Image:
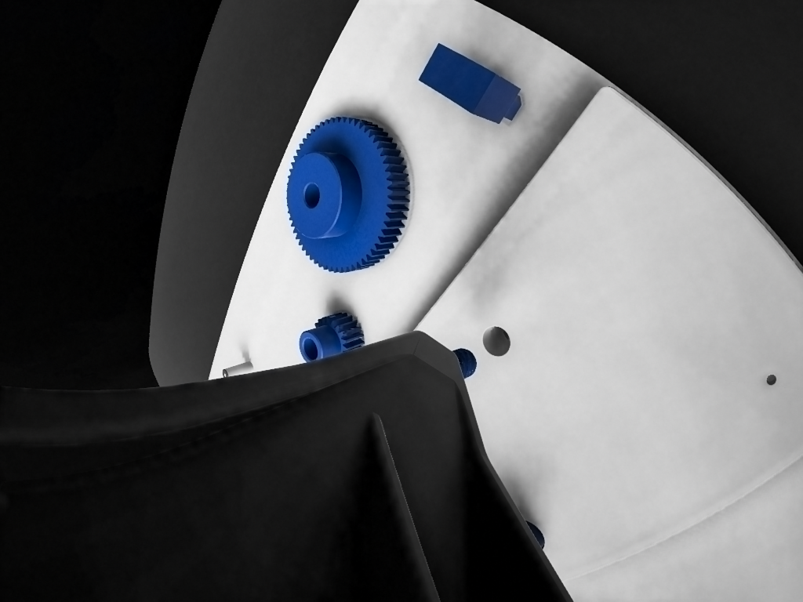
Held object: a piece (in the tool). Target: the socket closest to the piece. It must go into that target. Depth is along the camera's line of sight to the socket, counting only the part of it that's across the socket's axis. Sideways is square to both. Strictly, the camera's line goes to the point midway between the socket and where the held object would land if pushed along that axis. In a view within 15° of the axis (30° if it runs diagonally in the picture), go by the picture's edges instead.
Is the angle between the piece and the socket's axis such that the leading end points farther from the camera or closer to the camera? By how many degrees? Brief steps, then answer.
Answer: Leading end at [462, 363]
10 mm back along its center line: [447, 369]
If it were straight, that would be at [442, 375]
The difference has a component of 6.8 px closer to the camera
At about 3.08 px/mm, that's 6.8 / 3.08 = 2.2 mm
Its back end leans asin(2.2 / 10) = 13° that way, so its leading end points farther from the camera
Answer: Farther, 13 degrees
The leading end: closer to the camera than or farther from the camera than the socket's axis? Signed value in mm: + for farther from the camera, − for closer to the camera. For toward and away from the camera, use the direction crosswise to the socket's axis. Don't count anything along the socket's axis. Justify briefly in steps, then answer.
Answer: Leading end at [462, 363], socket at [496, 341]
Gap along the axis ≈ 15.0 mm
Pushed straight in, it lands at [488, 347]
Its miss has a component of 9.6 px farther from the camera
Scale that way ≈ 2.85 px/mm
Offset = 9.6 / 2.85 = 3.4 mm
Answer: 3.4
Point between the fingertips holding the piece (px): [408, 361]
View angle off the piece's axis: 24 degrees
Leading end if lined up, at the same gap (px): [470, 356]
